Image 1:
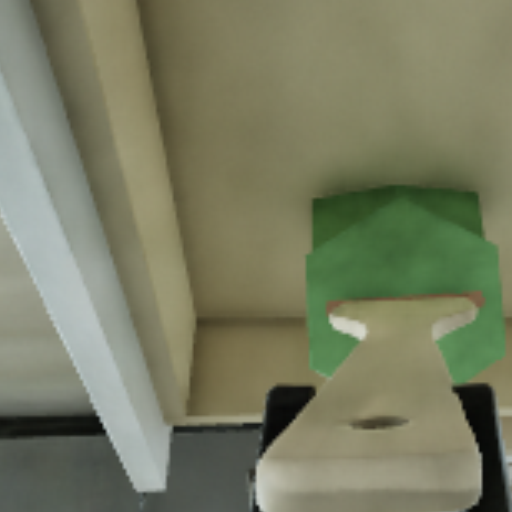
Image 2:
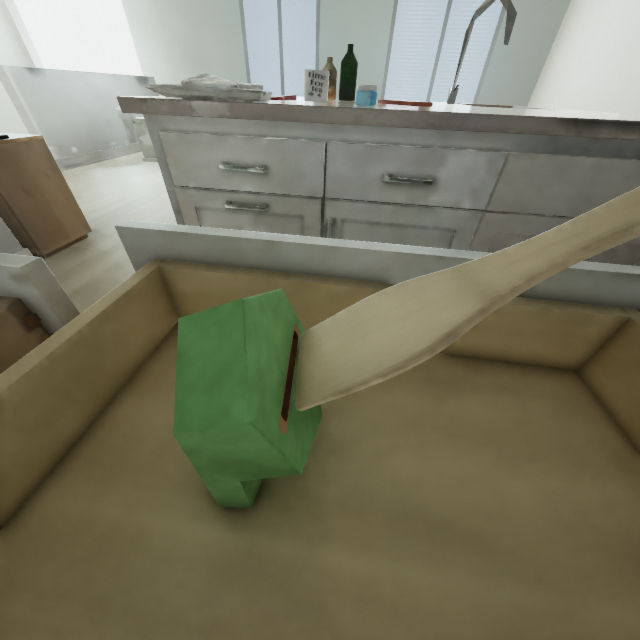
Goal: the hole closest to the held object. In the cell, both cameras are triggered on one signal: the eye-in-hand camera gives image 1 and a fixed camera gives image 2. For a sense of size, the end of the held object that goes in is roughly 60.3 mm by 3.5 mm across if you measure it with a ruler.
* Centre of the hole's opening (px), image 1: (406, 304)
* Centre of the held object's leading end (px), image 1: (405, 302)
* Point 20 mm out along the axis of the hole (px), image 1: (407, 298)
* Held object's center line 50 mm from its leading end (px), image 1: (403, 311)
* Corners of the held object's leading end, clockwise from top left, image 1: (348, 301), (462, 297), (462, 303), (348, 308)
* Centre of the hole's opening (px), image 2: (291, 369)
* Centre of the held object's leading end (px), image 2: (298, 368)
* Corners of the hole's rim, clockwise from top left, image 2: (294, 329), (298, 336), (286, 423), (280, 416)
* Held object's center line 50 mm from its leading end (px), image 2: (375, 333)
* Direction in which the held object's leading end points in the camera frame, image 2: [-0.84, 0.43, 0.32]
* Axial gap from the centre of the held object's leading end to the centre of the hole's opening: 4 mm
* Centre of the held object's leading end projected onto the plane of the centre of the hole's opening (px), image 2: (291, 369)
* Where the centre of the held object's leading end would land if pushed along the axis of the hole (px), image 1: (405, 303)

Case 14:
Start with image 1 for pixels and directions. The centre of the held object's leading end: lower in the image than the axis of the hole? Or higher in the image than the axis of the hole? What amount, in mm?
0 mm

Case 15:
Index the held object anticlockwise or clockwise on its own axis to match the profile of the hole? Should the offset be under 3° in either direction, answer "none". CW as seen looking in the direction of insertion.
none

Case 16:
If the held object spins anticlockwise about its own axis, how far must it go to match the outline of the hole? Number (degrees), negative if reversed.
1

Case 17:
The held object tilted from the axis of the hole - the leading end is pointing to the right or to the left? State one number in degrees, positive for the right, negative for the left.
2

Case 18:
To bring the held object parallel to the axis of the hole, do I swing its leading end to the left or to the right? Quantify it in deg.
Left, 2°

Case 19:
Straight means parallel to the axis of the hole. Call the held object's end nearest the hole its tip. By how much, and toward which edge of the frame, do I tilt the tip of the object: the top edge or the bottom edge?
12° toward the bottom edge

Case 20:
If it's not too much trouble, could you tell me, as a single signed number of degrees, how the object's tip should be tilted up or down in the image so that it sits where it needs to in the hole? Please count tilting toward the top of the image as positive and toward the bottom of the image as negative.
-12°
